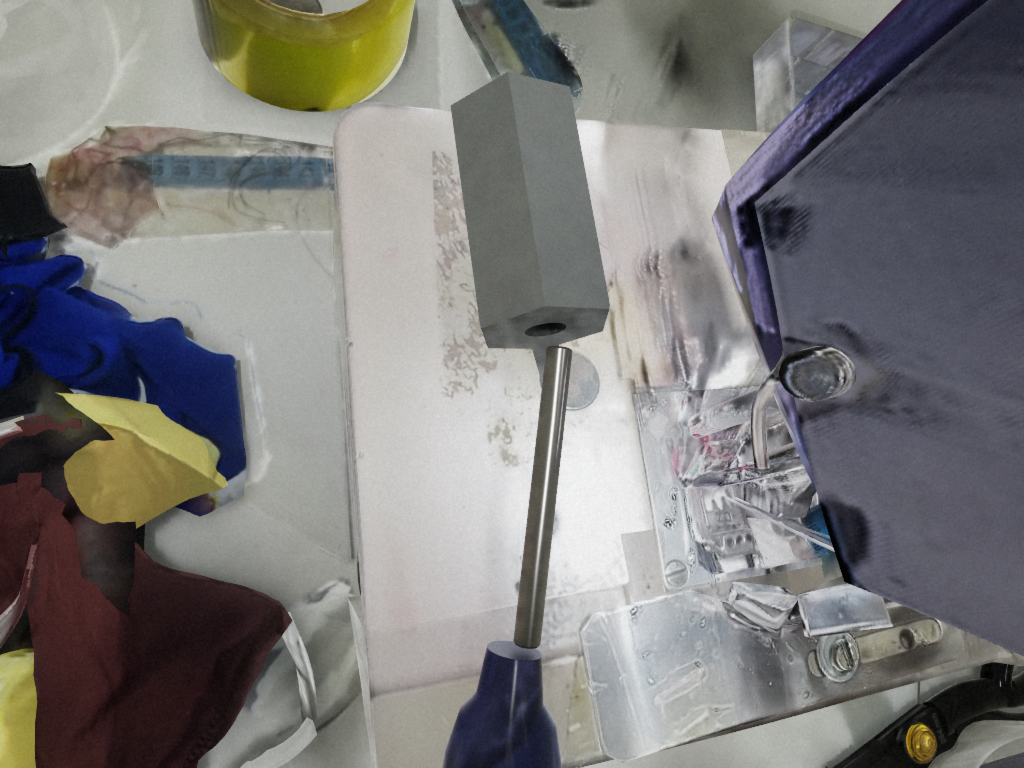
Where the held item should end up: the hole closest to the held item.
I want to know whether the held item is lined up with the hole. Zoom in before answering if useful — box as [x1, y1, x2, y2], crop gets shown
[440, 250, 700, 510]
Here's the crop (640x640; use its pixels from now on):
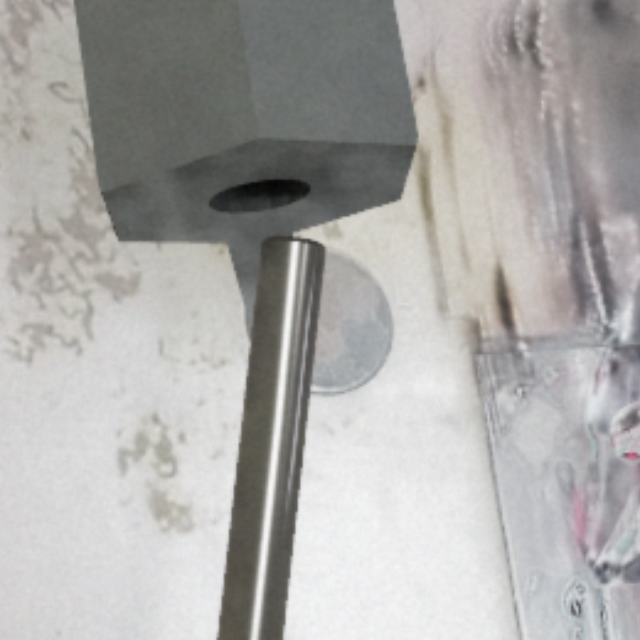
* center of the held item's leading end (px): (294, 240)
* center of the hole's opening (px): (259, 196)
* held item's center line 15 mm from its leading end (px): (273, 445)
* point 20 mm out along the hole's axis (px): (303, 472)
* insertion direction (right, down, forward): [-0.14, -0.97, 0.22]
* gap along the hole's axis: 3 mm
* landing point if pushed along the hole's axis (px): (288, 203)

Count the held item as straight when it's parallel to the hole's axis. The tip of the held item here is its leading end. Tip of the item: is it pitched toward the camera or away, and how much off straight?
Toward, 7°

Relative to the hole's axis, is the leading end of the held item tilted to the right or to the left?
right

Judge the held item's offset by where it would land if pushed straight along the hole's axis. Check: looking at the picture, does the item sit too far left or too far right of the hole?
Too far right

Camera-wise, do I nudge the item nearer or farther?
nearer
